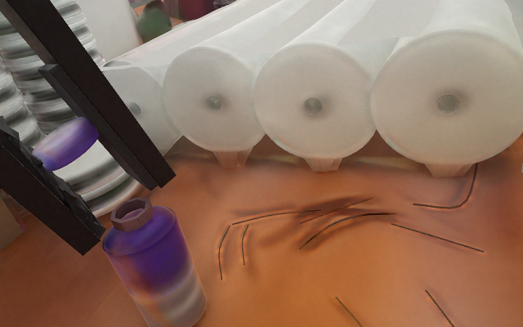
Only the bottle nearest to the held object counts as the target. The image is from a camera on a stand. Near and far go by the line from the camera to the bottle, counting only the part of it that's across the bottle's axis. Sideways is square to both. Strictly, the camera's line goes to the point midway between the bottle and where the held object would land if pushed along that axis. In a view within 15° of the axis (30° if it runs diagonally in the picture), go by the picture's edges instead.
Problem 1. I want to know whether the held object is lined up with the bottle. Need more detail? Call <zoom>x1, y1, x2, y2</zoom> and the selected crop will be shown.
<zoom>30, 110, 200, 280</zoom>
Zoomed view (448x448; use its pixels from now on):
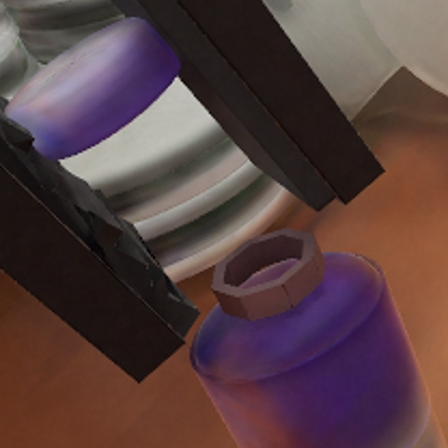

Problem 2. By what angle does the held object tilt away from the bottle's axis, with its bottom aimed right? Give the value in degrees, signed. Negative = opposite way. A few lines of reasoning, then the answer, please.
Bottom at [117, 110]
10 mm back along its center line: [53, 42]
If it were straight, that would be at [75, 32]
The difference has a component of 24.8 px left
At about 10.09 px/mm, that's 24.8 / 10.09 = 2.5 mm
Its back end leans asin(2.5 / 10) = 14° that way, so its bottom points right
Answer: 14

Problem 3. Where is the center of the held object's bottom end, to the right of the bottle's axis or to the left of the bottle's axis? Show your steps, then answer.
Bottom at [117, 110], bottle at [264, 260]
Gap along the axis ≈ 23.8 mm
Pushed straight on, it lands at [202, 272]
Its miss has a component of 60.5 px left
Scale that way ≈ 8.56 px/mm
Offset = 60.5 / 8.56 = 7.1 mm
Answer: Left
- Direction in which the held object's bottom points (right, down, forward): [0.43, 0.73, 0.53]
